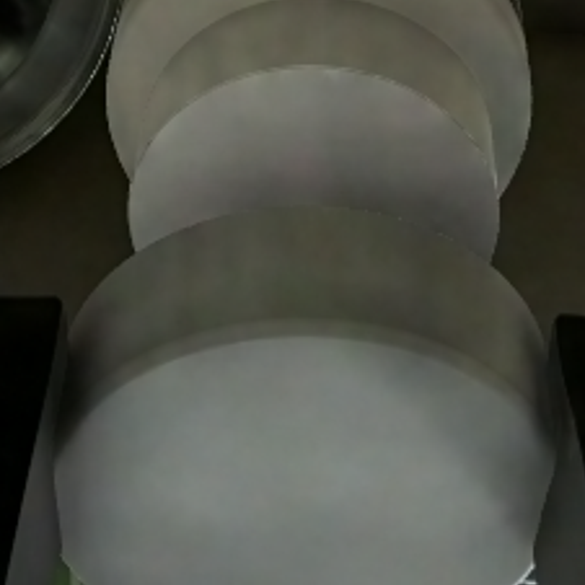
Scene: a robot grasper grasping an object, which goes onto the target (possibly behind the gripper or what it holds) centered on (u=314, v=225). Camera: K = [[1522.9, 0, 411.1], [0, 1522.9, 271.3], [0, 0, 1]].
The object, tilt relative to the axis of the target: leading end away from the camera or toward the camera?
Toward
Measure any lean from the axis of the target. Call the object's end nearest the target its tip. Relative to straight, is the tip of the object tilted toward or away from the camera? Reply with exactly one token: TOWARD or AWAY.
TOWARD
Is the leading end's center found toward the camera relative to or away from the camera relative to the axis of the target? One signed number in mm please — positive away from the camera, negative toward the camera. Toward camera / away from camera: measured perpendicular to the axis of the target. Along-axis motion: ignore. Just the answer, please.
0
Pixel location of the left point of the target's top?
(125,215)
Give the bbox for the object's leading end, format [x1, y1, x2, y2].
[61, 203, 546, 541]
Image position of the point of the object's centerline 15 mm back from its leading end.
(304,510)
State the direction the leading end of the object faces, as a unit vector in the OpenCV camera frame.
[-0.04, -0.67, 0.74]
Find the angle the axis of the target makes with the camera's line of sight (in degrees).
38 degrees
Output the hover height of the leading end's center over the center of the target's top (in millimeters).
26 mm
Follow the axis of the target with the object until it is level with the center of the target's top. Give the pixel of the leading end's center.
(314,226)
